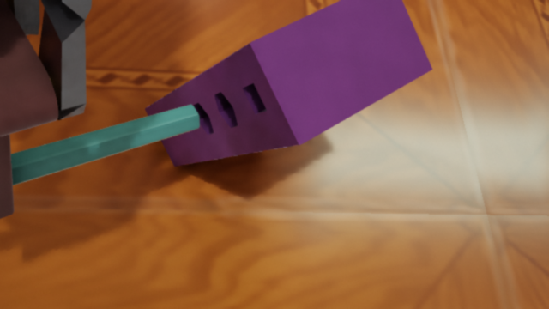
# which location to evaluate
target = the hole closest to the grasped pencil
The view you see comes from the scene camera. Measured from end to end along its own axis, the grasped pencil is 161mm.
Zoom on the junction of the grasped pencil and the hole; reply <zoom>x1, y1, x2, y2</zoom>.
<zoom>110, 60, 260, 210</zoom>
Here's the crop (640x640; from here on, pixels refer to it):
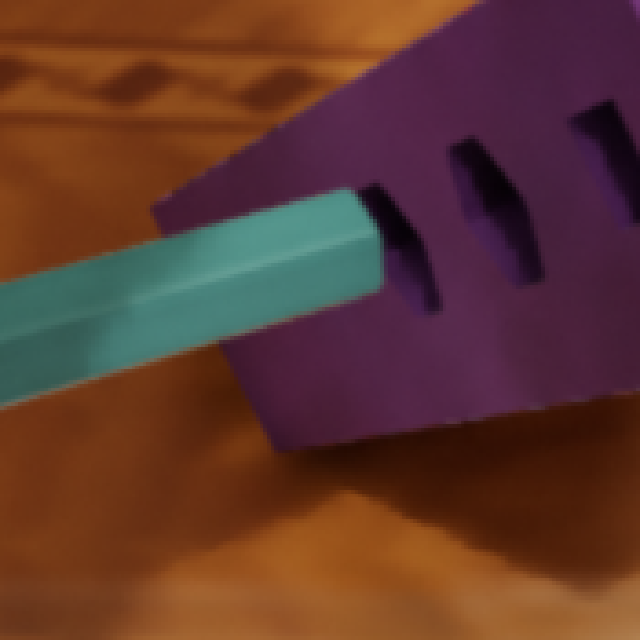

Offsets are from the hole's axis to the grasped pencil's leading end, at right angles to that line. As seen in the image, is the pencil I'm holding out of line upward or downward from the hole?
upward

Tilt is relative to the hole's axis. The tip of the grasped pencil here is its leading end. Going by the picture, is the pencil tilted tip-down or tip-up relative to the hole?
tip-down

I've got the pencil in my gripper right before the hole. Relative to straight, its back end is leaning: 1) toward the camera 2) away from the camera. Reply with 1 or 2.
1

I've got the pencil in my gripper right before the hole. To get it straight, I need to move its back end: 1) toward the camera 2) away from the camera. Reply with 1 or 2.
2
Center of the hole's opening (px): [495, 213]
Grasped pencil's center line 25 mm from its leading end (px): [47, 332]
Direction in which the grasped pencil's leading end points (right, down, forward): [0.77, -0.28, 0.57]
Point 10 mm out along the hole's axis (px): [383, 270]
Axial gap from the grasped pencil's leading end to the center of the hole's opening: 10.8 mm
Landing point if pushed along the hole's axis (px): [478, 181]
